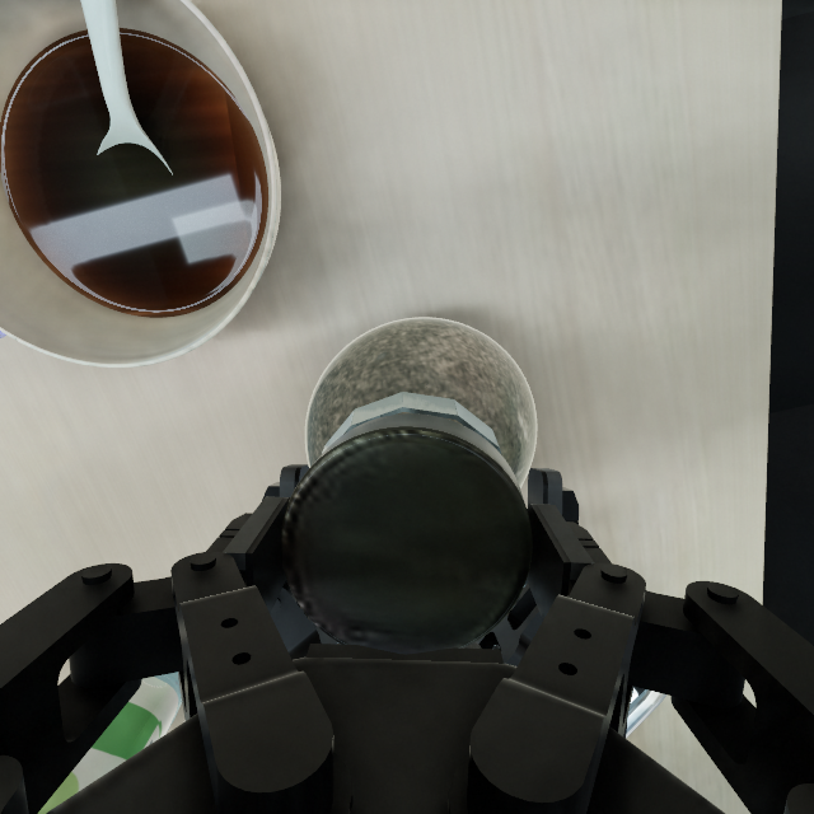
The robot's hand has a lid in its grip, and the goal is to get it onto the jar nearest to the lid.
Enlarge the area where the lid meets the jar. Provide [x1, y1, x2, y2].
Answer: [240, 350, 620, 730]
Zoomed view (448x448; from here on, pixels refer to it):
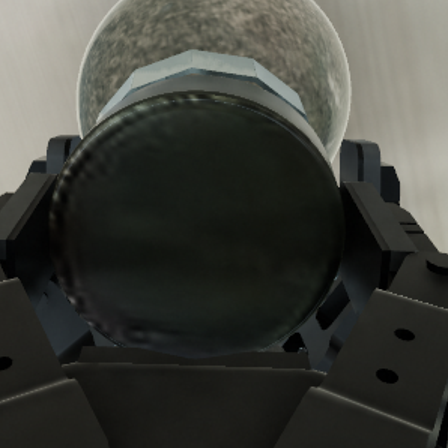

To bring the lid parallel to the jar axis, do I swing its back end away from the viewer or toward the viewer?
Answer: Away

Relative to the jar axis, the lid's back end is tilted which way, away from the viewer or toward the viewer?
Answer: Toward

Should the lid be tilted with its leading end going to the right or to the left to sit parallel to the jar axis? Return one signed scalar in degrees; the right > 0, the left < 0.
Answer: 0

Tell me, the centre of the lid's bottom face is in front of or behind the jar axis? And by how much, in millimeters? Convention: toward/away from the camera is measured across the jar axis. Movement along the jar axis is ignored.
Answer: Behind, 4.2 mm

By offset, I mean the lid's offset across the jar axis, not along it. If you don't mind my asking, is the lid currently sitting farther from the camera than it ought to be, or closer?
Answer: farther

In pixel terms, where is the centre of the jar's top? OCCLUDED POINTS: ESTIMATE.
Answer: x=204, y=180

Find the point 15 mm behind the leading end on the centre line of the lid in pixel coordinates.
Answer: x=201, y=232

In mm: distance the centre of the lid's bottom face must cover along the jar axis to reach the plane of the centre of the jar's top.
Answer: 4.8 mm

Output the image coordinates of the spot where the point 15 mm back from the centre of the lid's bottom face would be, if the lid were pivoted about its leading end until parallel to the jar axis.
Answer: x=202, y=241

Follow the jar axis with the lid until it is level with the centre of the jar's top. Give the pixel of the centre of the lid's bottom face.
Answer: x=201, y=195
